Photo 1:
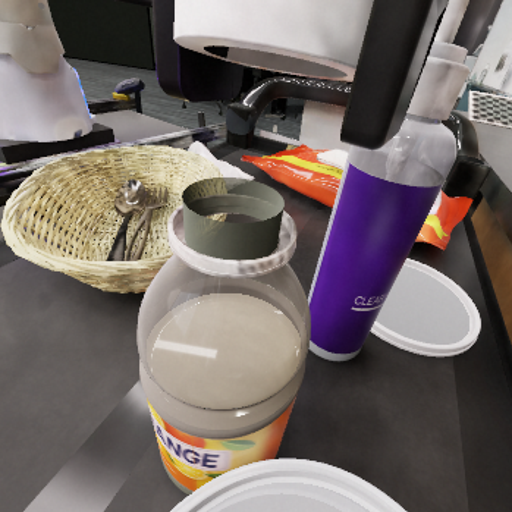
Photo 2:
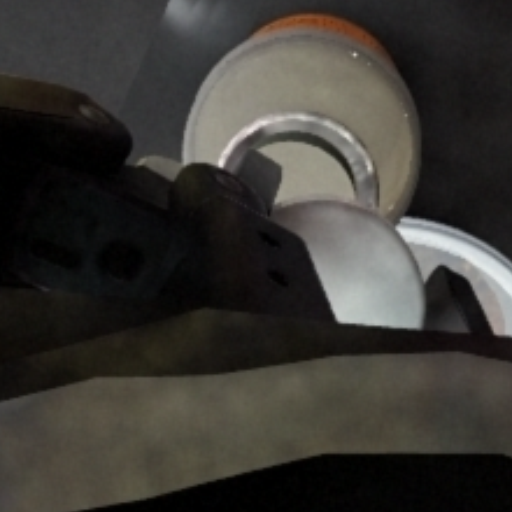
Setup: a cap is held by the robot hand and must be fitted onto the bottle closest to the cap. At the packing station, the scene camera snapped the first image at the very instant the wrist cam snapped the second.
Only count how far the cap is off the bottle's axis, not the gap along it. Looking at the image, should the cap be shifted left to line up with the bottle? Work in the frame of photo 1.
Yes
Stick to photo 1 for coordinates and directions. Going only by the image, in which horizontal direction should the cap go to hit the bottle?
Leftward
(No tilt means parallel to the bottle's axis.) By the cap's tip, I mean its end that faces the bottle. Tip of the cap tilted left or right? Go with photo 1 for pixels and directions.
Left
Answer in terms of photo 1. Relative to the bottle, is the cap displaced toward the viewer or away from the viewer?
Toward the viewer
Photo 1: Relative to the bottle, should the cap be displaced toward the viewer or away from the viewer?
Away from the viewer
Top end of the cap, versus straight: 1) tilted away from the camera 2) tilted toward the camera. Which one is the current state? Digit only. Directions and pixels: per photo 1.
1
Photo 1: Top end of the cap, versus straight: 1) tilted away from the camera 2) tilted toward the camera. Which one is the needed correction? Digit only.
2
